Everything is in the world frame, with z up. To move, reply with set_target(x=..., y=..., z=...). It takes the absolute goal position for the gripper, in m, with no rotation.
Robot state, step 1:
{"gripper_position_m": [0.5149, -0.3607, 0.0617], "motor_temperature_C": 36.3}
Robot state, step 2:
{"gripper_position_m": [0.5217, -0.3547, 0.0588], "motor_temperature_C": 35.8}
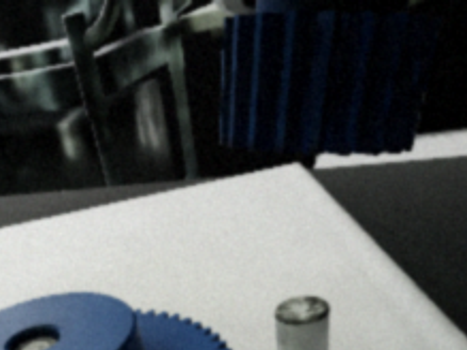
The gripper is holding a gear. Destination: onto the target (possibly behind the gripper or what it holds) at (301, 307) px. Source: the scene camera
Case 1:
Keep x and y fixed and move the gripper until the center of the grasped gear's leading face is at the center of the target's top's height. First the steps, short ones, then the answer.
Now at [0.5217, -0.3547, 0.0588]
Move by [0.0000, 0.0000, -0.0189]
x: 0.5217 + 0.0000 = 0.5217
y: -0.3547 + 0.0000 = -0.3547
z: 0.0588 - 0.0189 = 0.0399
Final answer: set_target(x=0.5217, y=-0.3547, z=0.0399)
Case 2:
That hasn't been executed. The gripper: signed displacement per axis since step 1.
[0.0068, 0.0060, -0.0029]
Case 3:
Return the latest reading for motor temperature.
35.8 C
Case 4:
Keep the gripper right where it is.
set_target(x=0.5217, y=-0.3547, z=0.0588)
